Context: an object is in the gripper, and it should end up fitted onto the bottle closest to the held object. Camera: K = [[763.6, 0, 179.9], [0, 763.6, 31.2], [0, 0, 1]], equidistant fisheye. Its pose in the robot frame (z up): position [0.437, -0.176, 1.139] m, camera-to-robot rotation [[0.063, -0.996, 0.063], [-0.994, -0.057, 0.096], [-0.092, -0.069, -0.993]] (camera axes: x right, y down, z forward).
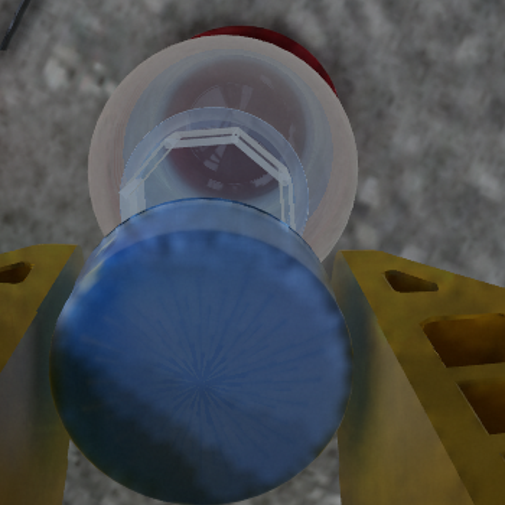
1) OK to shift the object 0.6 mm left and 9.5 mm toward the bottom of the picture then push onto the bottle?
Not yet. That move goes the wrong way. Tilt the object's rear end 2.9 degrees left, pivoting on its leading end. Shift the object 0.6 mm left and 9.5 mm toward the top of the picture. Then push it straight on.

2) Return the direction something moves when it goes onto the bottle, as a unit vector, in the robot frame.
[0.00, 0.00, -1.00]

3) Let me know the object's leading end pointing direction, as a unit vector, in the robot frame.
[0.01, 0.05, -1.00]

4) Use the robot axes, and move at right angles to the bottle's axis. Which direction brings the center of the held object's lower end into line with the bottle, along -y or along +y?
+y
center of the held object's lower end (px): [203, 323]
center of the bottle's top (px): [207, 222]
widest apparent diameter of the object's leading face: 263 px
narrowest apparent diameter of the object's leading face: 243 px
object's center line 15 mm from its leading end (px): [201, 368]
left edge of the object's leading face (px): [71, 320]
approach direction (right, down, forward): [0.09, 0.07, 0.99]
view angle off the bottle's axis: 10.9 degrees
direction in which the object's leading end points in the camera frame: [0.04, 0.06, 1.00]

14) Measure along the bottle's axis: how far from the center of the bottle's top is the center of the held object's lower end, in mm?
Unclear from nearly end-on: probably 8 to 20 mm. A look from the side would settle it.
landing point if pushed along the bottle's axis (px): [210, 286]
